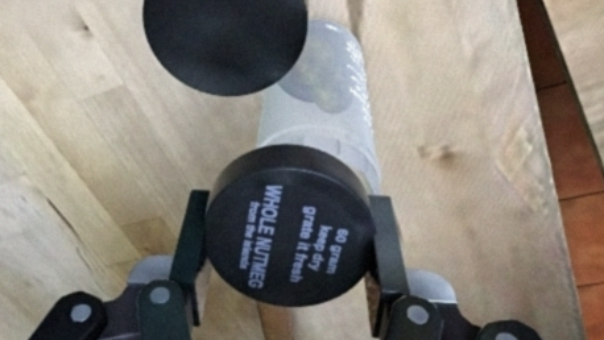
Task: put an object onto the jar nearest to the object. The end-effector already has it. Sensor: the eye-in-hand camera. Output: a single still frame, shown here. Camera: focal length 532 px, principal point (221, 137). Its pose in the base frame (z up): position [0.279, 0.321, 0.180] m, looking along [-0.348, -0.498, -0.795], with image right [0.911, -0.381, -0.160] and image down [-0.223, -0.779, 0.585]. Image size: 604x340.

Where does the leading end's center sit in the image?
(287, 215)
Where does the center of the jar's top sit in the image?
(312, 200)
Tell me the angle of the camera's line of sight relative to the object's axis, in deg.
35°
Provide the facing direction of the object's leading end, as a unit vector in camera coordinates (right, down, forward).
[0.11, -0.45, 0.89]
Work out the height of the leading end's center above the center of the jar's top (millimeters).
18.8 mm
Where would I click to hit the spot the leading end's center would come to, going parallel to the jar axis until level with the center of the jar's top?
(291, 176)
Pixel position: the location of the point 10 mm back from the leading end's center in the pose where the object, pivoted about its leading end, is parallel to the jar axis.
(285, 239)
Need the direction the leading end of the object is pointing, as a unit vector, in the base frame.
[-0.10, -0.13, -0.99]
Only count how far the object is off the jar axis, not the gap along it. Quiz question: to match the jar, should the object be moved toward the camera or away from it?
Away from it
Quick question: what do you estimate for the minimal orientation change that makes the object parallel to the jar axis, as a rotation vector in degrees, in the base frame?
[8, -6, 0]
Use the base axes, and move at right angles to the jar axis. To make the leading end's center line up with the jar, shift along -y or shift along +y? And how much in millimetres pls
-y, 12.4 mm
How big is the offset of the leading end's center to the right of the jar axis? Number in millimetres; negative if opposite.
-7.8
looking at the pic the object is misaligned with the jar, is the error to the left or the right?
to the left
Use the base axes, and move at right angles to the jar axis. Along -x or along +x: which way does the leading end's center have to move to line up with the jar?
+x
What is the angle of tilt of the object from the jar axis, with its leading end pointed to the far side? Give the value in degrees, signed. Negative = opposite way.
9
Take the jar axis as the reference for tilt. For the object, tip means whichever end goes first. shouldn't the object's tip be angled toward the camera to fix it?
yes
